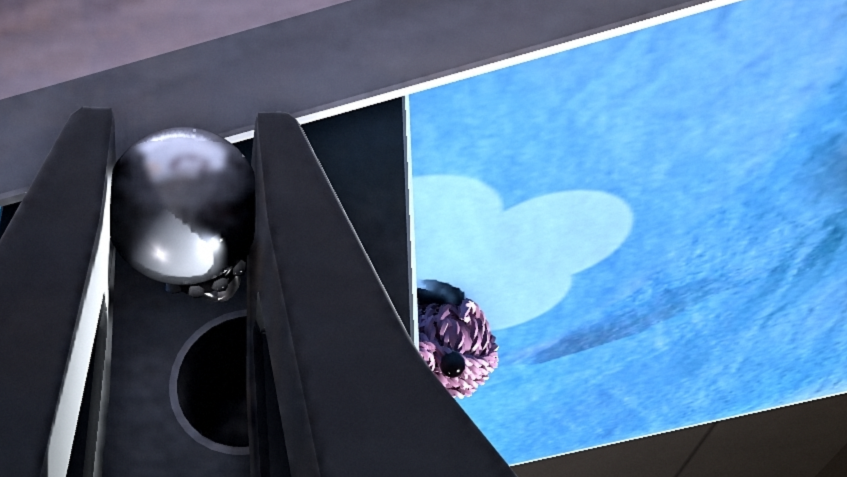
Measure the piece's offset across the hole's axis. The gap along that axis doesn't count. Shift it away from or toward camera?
Toward
